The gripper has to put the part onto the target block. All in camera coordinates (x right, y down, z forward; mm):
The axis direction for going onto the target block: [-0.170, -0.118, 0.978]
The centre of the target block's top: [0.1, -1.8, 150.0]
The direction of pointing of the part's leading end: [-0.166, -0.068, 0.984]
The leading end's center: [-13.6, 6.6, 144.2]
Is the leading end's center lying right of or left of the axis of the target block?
left
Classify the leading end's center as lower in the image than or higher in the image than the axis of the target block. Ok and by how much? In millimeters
7.7 mm lower
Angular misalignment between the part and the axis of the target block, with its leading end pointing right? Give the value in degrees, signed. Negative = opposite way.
0
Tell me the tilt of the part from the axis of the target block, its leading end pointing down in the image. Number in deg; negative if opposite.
3
